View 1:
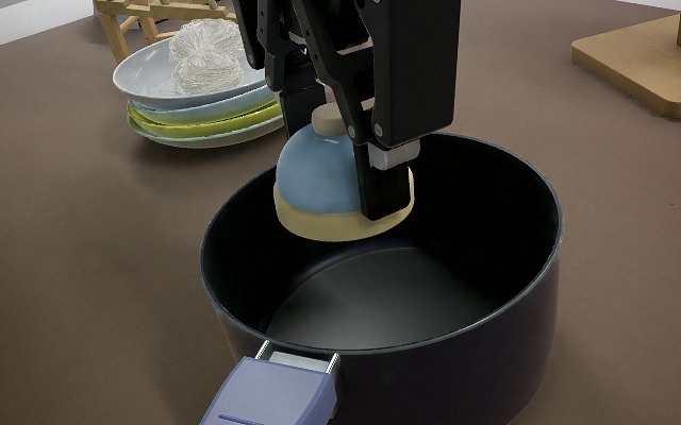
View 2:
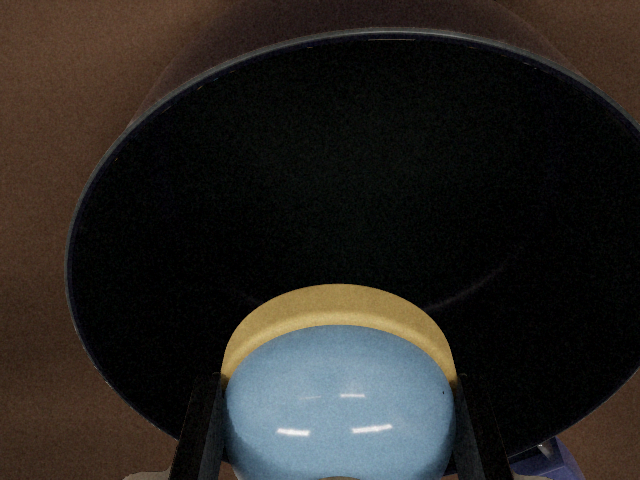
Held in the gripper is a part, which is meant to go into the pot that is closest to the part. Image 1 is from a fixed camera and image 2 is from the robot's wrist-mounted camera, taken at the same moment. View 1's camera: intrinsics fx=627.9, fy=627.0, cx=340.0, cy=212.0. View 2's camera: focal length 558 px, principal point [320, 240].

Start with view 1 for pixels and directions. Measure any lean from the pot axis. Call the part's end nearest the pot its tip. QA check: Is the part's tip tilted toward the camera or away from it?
The tip is tilted 3° toward the camera.
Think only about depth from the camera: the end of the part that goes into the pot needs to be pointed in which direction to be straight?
Away from the camera
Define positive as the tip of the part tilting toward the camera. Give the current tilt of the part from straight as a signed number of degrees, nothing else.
3
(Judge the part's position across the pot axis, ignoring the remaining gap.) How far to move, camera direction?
4.2 mm toward the camera.
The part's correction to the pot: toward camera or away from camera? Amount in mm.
Toward camera, 4.2 mm.
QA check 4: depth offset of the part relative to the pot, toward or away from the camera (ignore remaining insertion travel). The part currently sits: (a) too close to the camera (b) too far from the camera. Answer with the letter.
b
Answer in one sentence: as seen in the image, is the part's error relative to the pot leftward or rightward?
Its error is leftward.
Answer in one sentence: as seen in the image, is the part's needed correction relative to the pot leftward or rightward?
Its needed correction is rightward.
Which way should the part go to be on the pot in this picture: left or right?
right
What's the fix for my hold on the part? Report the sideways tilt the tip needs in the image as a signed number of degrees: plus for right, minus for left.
4°
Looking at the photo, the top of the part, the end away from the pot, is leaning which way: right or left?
right
